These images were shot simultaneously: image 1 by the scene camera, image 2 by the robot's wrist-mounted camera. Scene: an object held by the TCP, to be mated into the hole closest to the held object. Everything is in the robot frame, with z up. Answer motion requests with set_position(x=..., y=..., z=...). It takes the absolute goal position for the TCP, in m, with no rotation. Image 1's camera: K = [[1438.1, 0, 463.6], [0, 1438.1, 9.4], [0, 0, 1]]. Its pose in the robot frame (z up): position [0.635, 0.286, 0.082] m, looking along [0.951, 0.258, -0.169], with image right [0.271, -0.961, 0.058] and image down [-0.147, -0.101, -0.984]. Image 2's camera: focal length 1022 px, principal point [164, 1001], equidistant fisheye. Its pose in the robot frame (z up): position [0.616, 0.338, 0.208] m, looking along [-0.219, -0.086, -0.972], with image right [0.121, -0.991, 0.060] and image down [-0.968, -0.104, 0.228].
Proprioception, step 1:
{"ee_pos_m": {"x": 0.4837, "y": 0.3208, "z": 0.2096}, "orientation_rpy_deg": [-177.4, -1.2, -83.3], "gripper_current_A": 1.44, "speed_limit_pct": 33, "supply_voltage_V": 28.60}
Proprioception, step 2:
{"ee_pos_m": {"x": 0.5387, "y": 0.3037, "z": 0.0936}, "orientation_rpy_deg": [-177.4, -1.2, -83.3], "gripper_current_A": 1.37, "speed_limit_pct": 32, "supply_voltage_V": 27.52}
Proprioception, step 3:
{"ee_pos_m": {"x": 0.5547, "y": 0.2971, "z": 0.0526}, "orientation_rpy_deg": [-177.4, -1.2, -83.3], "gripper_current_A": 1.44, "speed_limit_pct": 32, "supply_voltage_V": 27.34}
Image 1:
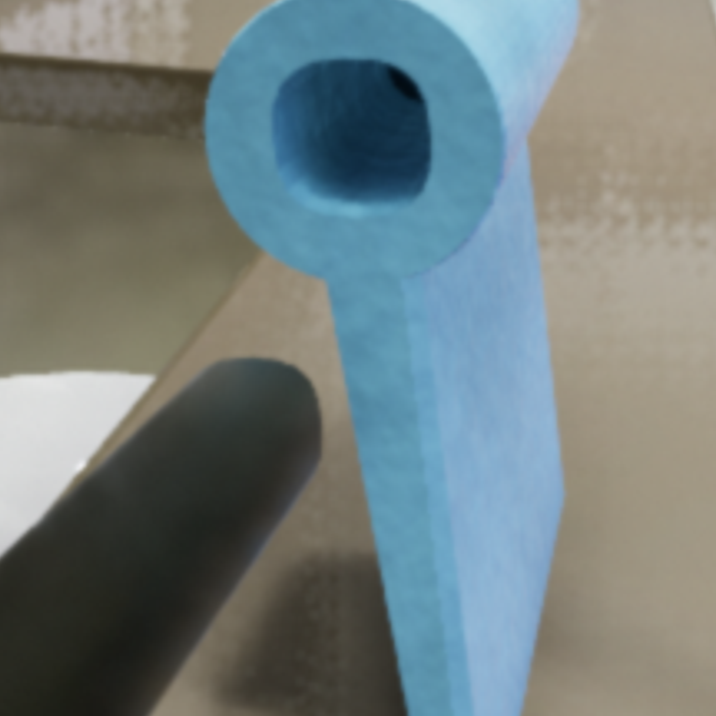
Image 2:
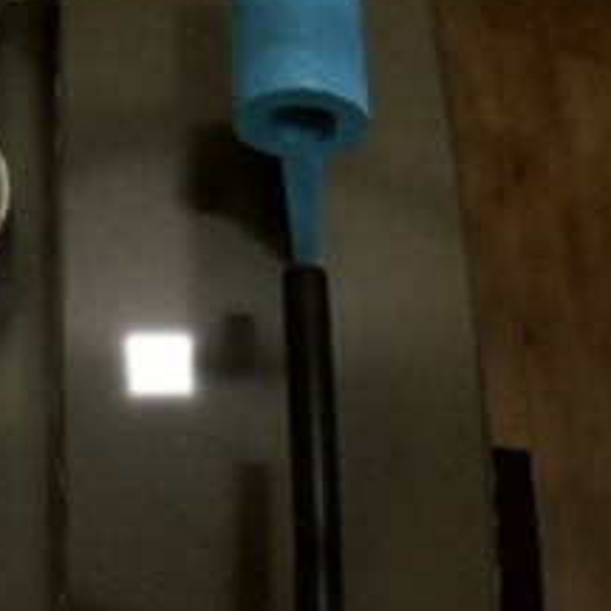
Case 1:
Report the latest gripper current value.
1.44 A

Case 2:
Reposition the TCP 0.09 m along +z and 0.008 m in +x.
set_position(x=0.5627, y=0.2971, z=0.1426)

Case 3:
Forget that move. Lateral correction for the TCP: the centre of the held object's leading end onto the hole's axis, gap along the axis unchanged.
set_position(x=0.5545, y=0.2988, z=0.0622)

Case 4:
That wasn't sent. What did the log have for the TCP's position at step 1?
{"x": 0.4837, "y": 0.3208, "z": 0.2096}
